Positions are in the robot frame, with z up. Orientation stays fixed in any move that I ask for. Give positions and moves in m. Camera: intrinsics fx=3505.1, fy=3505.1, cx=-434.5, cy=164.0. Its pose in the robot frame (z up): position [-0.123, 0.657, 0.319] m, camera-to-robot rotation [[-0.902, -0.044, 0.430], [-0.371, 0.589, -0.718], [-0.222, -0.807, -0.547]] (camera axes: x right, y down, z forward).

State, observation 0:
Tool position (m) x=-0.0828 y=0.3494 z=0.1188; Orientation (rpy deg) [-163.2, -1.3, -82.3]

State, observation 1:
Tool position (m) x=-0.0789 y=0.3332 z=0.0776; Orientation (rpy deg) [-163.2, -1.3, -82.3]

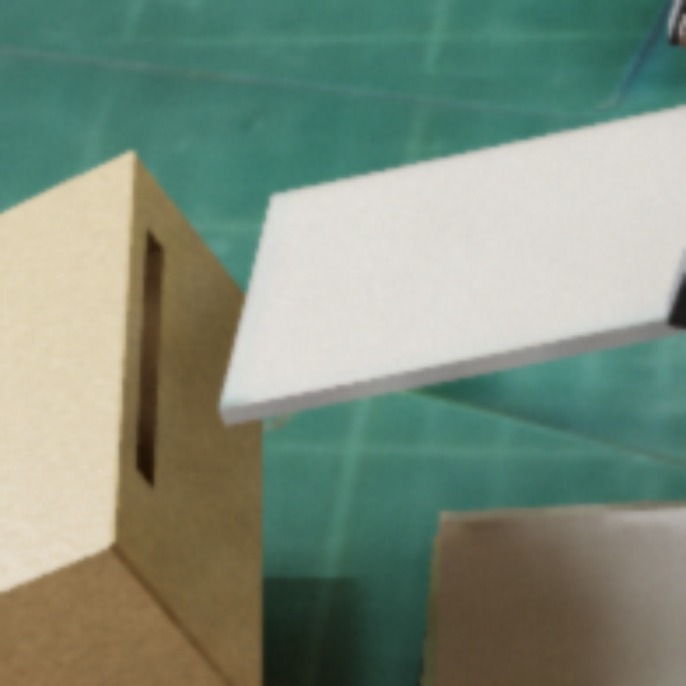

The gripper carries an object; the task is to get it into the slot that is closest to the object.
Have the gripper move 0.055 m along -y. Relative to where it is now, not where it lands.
x=0.0000 y=-0.0550 z=0.0000

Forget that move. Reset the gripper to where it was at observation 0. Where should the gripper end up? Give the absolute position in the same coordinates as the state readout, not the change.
x=-0.0828 y=0.3494 z=0.1188
